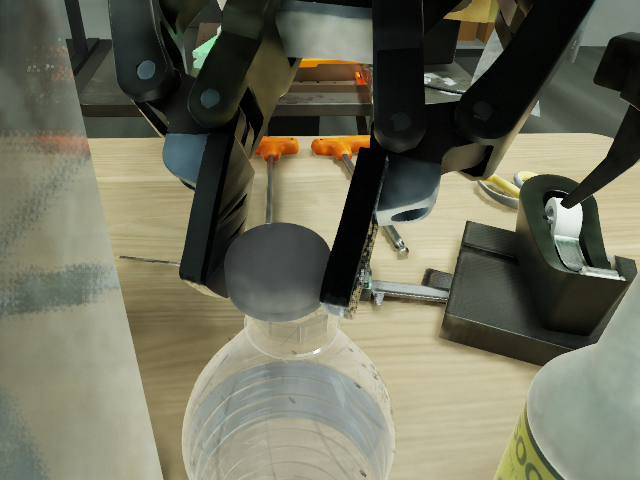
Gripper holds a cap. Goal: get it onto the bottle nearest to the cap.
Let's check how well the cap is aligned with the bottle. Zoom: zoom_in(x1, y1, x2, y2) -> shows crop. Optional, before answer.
zoom_in(220, 170, 390, 340)
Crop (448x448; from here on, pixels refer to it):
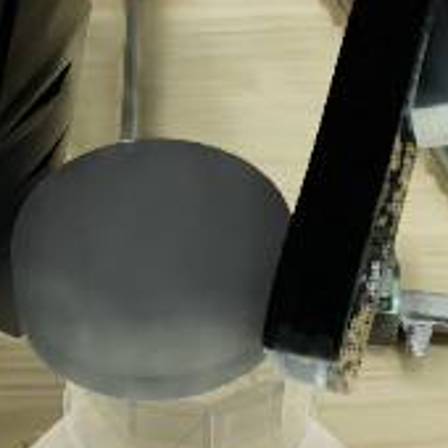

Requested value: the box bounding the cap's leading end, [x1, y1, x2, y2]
[18, 198, 296, 405]

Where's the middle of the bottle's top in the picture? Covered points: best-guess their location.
(192, 338)

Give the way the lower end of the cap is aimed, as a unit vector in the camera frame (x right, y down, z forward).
[-0.02, 0.73, 0.68]

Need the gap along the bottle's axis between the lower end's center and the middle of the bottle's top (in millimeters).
5

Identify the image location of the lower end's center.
(157, 294)

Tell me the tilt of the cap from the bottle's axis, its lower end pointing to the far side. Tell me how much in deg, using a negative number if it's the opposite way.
8

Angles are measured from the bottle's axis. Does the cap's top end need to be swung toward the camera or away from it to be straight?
The top end needs to be swung away from the camera.

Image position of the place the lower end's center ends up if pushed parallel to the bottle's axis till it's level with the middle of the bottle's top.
(157, 337)
